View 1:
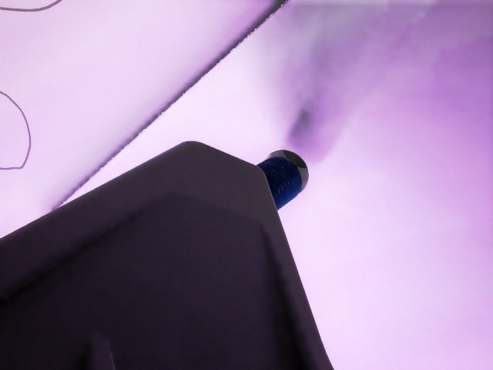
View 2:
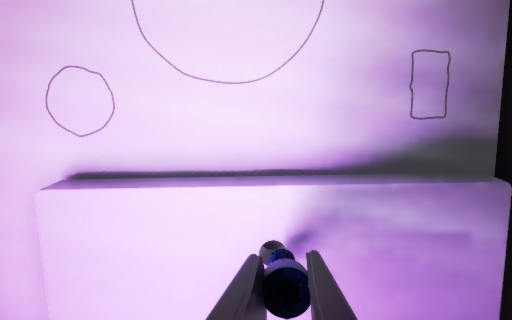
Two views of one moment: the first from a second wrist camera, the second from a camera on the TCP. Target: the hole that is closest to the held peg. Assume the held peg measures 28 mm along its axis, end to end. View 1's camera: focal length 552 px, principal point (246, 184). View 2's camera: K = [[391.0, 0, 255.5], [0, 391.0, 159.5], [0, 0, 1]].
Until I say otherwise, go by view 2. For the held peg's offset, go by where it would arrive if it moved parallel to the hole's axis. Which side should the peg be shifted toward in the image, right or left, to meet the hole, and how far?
Left, 2.5 mm
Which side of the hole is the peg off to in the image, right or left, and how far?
Right, 2.5 mm
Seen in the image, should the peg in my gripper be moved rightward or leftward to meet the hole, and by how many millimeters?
Leftward, 2.5 mm
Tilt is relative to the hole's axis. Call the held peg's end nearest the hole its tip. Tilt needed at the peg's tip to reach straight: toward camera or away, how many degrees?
Toward, 10°
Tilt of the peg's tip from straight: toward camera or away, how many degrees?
Away, 10°
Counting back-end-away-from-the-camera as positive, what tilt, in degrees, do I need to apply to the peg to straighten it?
10 degrees
